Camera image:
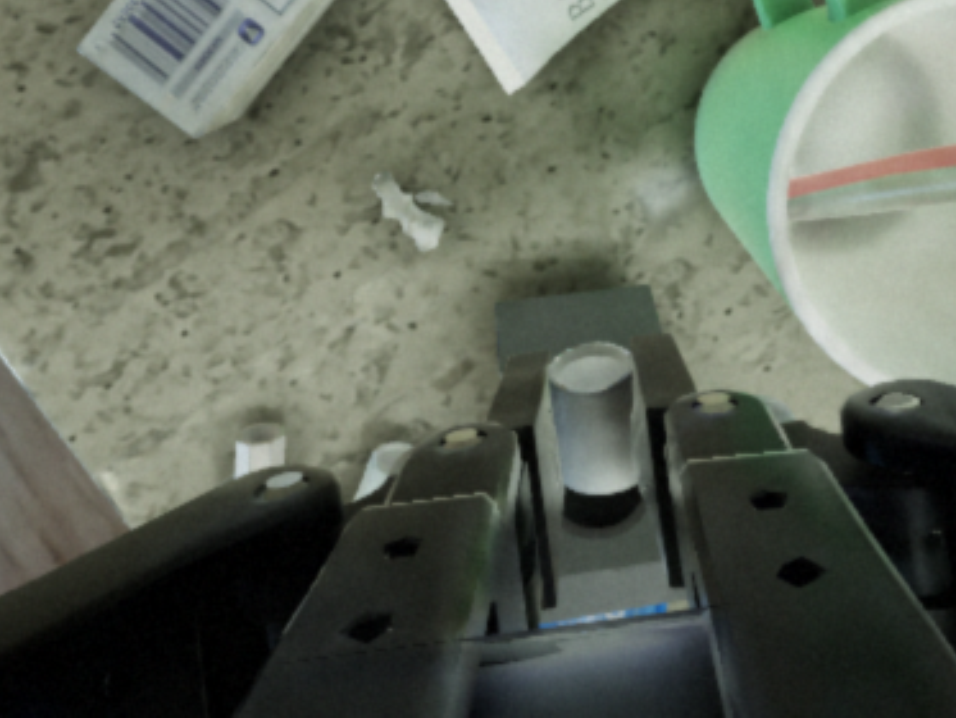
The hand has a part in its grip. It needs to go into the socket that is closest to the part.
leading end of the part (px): (605, 459)
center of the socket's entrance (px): (595, 476)
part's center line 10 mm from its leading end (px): (597, 407)
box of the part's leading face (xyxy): [554, 426, 657, 498]
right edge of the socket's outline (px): (644, 478)
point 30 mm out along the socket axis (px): (597, 398)
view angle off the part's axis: 52°
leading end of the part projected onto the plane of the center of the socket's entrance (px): (602, 543)
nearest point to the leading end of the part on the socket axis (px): (597, 389)
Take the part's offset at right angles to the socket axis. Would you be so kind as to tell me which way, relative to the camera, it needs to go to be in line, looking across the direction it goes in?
Away from the camera
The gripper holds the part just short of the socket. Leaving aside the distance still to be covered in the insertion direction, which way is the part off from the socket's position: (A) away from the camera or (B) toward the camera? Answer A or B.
B
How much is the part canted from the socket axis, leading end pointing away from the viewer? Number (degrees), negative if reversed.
-25
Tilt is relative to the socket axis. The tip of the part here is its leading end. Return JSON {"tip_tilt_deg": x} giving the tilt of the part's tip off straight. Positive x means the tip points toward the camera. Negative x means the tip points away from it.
{"tip_tilt_deg": 25}
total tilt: 27°
